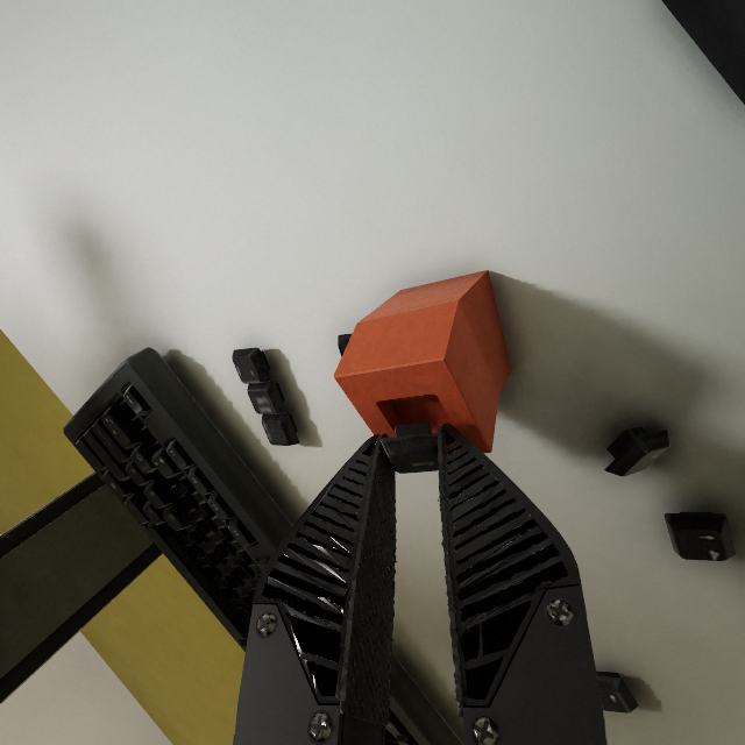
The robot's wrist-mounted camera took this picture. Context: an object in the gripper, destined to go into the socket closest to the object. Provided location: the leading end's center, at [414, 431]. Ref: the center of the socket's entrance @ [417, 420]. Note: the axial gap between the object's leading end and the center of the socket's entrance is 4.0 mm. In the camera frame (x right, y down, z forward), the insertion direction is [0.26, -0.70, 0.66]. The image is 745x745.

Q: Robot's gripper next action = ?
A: Swing the object's rear end 16 deg left and 10 deg towards the camera, pivoting on its leading end. Turn it 17 deg counterclockwise, as seen from its rear end. Then guide it straight in.

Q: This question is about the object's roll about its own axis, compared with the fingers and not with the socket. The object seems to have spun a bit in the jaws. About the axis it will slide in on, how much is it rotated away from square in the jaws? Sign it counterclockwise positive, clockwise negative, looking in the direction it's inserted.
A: -9°

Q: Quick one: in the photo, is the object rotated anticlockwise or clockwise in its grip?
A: It's rotated clockwise in its grip.

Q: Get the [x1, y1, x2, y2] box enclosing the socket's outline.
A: [374, 393, 460, 443]

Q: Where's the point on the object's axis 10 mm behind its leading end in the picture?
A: [416, 463]

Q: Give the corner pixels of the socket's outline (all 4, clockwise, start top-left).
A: [374, 401], [435, 393], [460, 438], [401, 443]

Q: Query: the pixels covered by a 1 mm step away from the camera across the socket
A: 2.1

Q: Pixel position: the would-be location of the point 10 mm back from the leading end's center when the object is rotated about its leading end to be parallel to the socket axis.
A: [407, 458]

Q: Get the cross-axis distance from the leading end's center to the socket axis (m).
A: 0.0005 m

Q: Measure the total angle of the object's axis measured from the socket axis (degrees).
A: 19 deg
